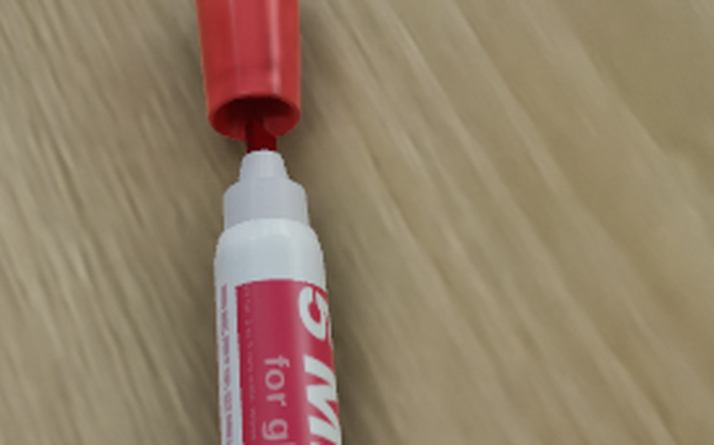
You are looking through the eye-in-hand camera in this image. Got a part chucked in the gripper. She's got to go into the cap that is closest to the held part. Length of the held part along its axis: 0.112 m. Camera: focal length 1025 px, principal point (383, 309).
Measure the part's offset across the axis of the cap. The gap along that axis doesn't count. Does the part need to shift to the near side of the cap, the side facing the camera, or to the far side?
far
